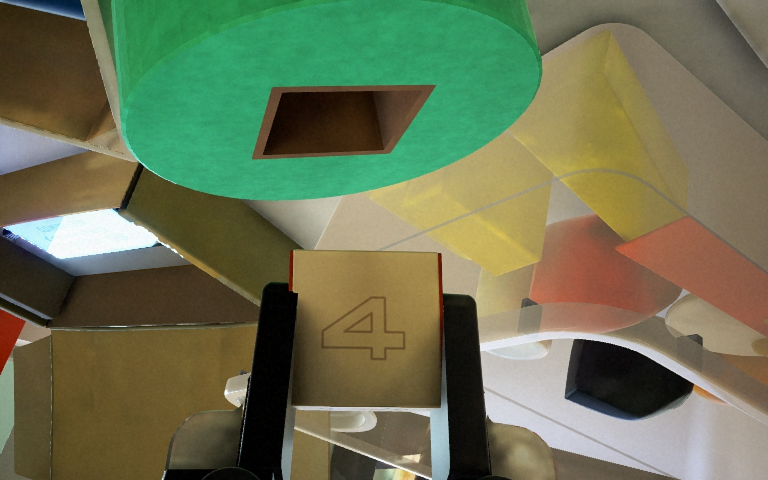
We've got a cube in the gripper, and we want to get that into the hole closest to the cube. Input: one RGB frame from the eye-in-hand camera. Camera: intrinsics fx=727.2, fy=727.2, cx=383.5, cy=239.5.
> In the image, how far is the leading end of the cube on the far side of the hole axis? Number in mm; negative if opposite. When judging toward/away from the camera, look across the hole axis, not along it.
-8.1
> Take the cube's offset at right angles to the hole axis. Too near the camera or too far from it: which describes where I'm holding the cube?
Too near the camera.
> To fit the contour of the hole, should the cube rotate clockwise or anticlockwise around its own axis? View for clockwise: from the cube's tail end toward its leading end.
clockwise
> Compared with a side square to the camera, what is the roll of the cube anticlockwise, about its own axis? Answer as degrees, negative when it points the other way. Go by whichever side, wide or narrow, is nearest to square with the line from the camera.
-1
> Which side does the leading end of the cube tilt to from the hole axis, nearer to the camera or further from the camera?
nearer
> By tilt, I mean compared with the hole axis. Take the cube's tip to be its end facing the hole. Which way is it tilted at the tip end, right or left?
right
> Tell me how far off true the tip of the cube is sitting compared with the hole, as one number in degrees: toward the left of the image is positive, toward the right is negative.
-11°
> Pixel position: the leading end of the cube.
(364, 266)
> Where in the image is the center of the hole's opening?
(338, 124)
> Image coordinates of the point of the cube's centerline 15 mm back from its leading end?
(363, 336)
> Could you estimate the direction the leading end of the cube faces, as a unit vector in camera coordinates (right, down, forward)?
[0.01, -0.97, 0.25]
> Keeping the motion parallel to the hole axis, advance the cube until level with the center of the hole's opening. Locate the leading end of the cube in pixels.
(336, 108)
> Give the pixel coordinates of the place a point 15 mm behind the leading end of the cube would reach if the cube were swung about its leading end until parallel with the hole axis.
(376, 335)
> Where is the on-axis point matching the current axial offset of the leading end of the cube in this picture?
(365, 275)
